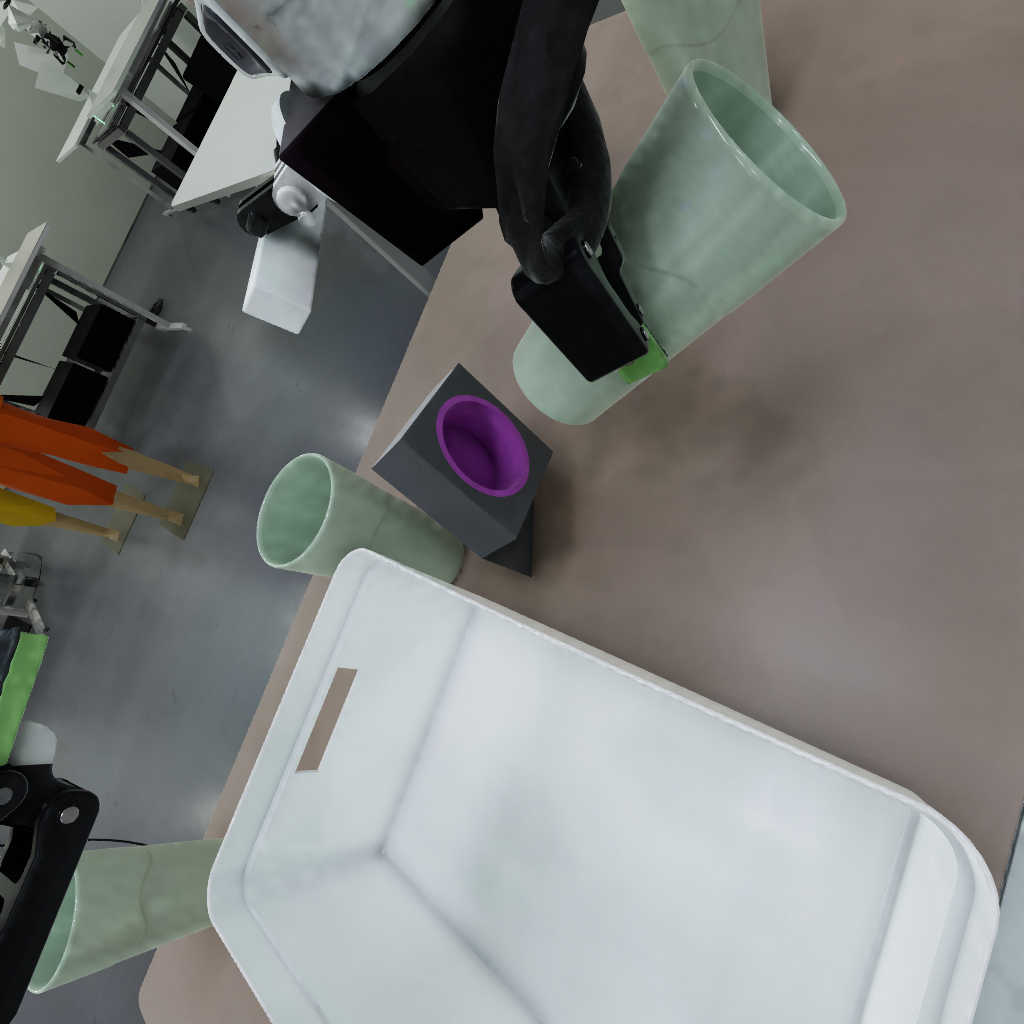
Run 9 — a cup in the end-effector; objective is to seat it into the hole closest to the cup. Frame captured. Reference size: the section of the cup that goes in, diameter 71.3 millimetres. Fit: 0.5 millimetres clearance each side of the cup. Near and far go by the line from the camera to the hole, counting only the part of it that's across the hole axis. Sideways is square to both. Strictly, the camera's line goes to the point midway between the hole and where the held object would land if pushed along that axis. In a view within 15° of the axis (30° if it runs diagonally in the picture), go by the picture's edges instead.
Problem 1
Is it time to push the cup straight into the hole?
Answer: Not yet. Tilt the cup's rear end 7 degrees toward the bottom of the picture and 7 degrees further from the camera, pivoting on its leading end. Shift the cup 2.3 mm toward the bottom of the picture and 6.0 mm nearer to the camera. Then slide it straight in.
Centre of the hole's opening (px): x=485, y=444
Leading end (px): x=557, y=381
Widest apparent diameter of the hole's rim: 101 px
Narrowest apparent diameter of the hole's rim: 66 px
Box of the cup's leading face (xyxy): [511, 339, 599, 426]
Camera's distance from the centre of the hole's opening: 39.1 cm
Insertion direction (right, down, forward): [-0.62, 0.39, 0.68]
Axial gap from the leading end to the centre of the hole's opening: 74.7 mm
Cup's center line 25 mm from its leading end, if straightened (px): x=585, y=358
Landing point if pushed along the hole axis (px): x=487, y=438
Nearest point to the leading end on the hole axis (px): x=555, y=387
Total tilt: 10 degrees
